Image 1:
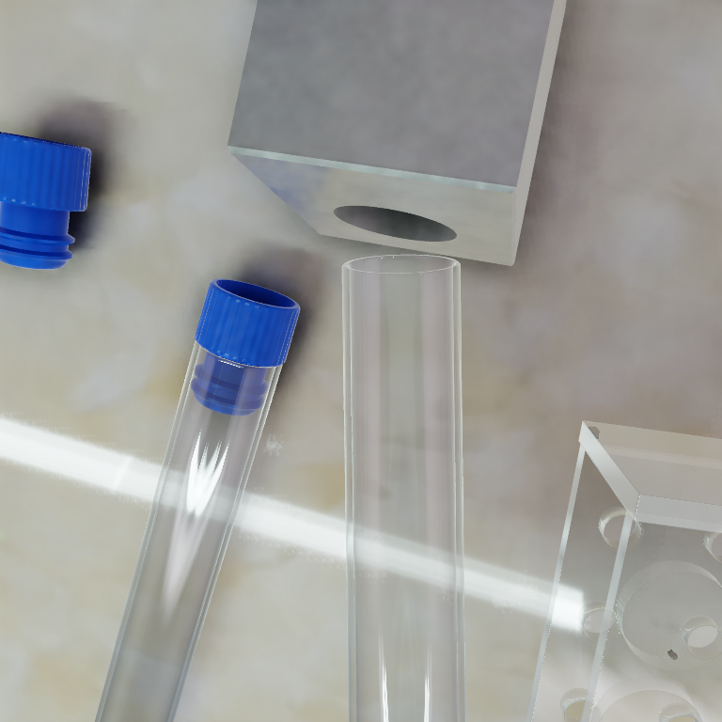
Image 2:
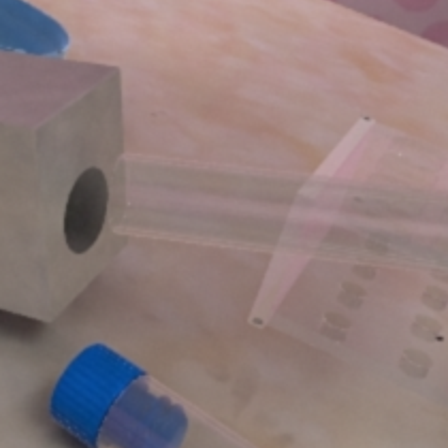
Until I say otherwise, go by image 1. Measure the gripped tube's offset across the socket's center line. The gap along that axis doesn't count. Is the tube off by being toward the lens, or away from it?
Toward the lens, 4.2 mm.
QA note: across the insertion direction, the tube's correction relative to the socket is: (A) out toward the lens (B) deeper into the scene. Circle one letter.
B
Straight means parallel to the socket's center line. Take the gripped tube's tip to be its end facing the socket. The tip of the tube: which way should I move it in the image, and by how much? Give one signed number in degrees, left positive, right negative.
-12°
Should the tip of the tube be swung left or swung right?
It should be swung right.
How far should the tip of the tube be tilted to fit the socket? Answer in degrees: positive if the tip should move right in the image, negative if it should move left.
+12°
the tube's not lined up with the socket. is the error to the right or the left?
to the right
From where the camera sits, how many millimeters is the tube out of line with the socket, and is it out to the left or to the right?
1.8 mm, to the right
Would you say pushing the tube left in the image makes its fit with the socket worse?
No
